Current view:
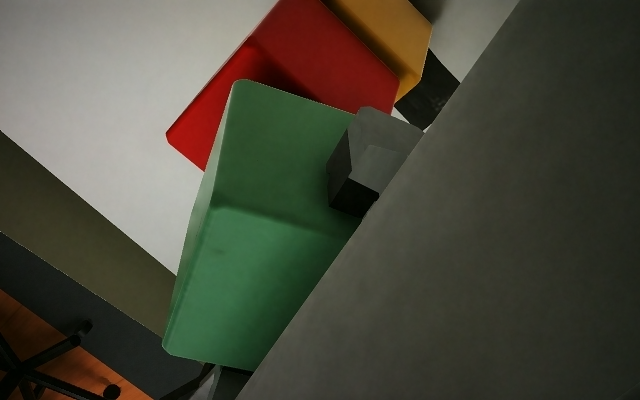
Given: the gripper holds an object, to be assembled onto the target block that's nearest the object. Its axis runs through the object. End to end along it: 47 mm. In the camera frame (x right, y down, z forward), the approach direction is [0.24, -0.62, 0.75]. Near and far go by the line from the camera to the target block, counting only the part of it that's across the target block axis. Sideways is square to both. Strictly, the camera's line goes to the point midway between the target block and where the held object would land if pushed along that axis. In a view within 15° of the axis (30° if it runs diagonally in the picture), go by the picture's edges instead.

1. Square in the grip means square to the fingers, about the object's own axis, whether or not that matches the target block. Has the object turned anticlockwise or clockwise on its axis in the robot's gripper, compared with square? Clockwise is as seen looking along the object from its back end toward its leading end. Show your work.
Across its leading end, its midline runs from (210, 150) to (376, 198)
Square in the fingers, that would run from (213, 143) to (372, 205)
So it's rolled about 6° anticlockwise
Answer: anticlockwise
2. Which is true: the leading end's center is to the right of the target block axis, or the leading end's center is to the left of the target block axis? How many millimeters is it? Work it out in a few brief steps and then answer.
Leading end at (296, 175), target block at (265, 148)
Gap along the axis ≈ 9.3 mm
Pushed straight on, it lands at (305, 156)
Its miss has a component of 39.2 px to the right
Scale that way ≈ 3.55 px/mm
Offset = 39.2 / 3.55 = 11.0 mm
Answer: 11.0 mm right
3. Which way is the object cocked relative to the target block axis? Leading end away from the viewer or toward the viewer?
away
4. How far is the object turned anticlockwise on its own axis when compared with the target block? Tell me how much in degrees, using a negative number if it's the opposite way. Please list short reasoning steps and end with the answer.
Across its leading end, its midline runs from (210, 150) to (376, 198)
Matched to the target block, that would run from (224, 127) to (359, 218)
So it's rolled about 20° anticlockwise
Answer: 20
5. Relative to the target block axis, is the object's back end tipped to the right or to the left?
right
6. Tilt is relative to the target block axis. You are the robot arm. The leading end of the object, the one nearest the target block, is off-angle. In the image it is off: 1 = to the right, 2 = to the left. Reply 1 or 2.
2
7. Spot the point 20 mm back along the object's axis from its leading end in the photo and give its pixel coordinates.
(296, 224)
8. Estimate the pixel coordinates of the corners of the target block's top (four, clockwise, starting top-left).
(247, 37), (381, 158), (278, 235), (159, 139)
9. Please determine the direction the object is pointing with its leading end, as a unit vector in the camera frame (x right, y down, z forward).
[-0.03, -0.63, 0.78]
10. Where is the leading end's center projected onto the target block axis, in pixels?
(254, 167)
